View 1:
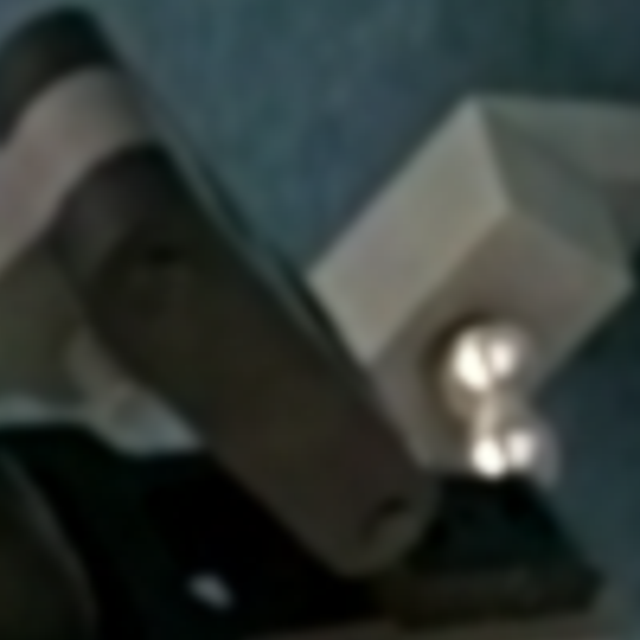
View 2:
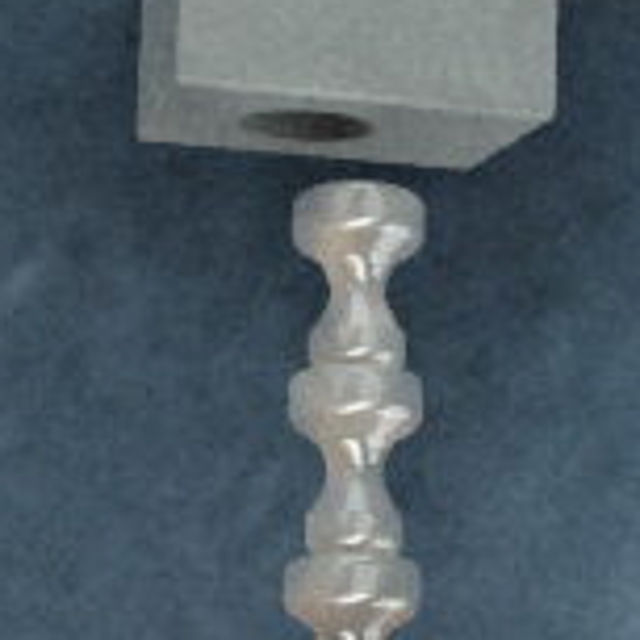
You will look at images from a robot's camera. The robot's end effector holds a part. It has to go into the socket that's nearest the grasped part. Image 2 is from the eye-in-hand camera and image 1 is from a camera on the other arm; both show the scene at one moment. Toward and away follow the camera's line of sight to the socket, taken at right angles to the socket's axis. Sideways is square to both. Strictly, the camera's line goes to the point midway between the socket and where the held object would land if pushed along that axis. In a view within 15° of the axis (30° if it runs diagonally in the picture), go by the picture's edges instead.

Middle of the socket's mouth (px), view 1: (463, 358)
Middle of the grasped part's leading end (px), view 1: (489, 362)
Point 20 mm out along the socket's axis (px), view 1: (500, 474)
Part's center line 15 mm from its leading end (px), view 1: (505, 444)
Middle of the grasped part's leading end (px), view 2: (358, 198)
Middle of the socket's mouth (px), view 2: (306, 126)
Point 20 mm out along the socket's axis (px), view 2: (298, 351)
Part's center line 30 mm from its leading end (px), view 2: (354, 536)
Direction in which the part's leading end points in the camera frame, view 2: [0.00, -0.98, 0.20]
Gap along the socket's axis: 6.4 mm
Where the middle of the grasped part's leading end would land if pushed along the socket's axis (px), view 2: (361, 126)
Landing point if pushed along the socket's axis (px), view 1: (477, 325)
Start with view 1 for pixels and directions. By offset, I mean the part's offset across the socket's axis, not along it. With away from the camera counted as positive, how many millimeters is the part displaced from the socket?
-4.0 mm
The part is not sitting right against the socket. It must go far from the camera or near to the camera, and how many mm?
Far from the camera, by 4.0 mm.
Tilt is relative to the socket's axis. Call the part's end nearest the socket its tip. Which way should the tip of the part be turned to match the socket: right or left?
Left
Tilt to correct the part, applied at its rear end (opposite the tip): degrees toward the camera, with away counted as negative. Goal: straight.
-6°
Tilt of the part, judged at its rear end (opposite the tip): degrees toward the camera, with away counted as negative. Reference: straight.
6°
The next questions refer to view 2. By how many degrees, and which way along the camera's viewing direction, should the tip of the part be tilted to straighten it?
8° toward the camera
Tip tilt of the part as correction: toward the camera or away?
As correction, the tip should be tilted 8° toward the camera.
